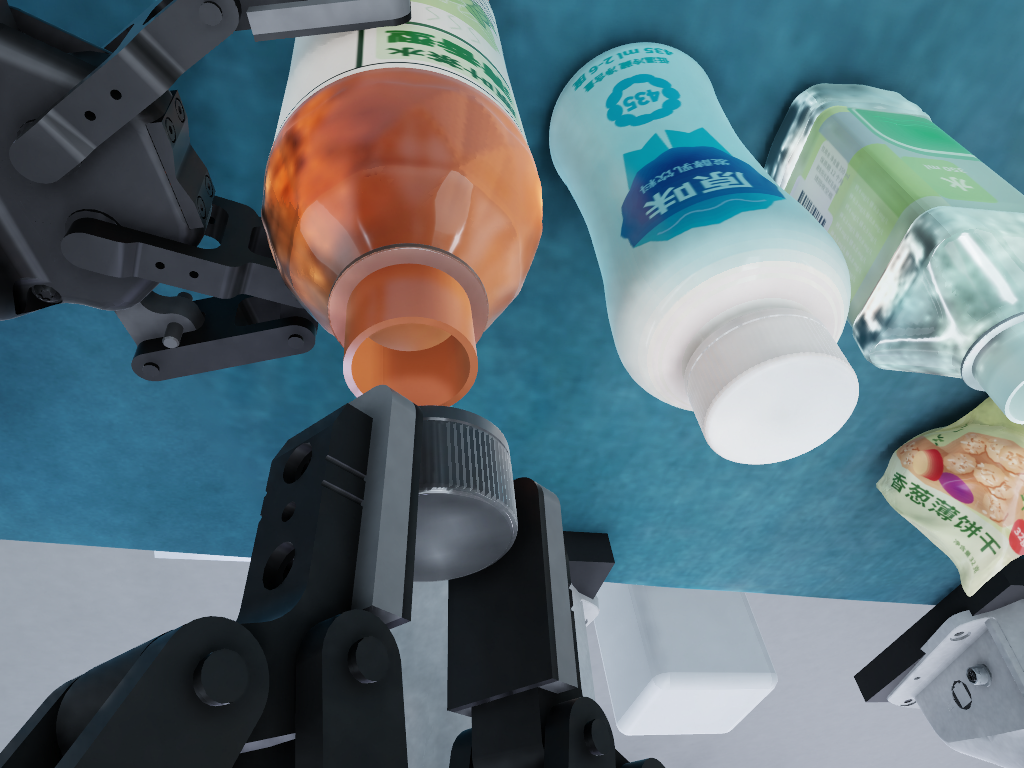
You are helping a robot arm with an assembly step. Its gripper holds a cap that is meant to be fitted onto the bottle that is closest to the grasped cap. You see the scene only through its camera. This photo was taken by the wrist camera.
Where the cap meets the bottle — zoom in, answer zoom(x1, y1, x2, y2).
zoom(240, 190, 590, 540)
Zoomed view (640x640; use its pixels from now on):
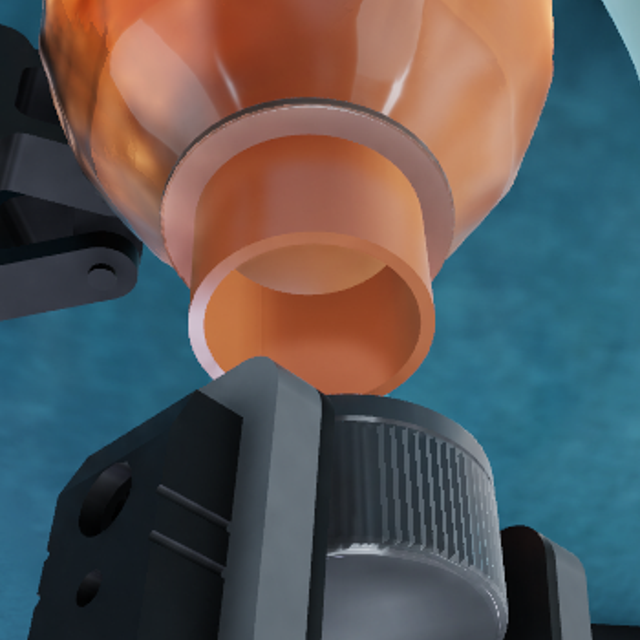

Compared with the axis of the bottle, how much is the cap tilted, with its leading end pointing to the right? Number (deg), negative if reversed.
1

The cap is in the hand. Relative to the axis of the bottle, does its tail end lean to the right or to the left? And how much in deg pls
1° left

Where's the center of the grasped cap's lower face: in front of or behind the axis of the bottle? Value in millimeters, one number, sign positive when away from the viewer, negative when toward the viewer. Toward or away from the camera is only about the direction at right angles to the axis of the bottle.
8.7

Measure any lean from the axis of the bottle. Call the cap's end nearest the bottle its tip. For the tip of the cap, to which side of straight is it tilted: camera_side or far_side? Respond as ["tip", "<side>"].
["tip", "camera_side"]

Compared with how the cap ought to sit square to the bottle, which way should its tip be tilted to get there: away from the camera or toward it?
Away from the camera
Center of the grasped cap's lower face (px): (342, 491)
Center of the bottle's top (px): (313, 328)
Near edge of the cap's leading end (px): (338, 392)
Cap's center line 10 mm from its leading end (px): (345, 576)
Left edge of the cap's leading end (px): (189, 498)
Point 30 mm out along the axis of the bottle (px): (322, 561)
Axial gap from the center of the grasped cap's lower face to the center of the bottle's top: 14.6 mm
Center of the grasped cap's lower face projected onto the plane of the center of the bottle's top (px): (337, 387)
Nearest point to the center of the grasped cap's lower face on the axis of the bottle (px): (317, 432)
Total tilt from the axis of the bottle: 4°
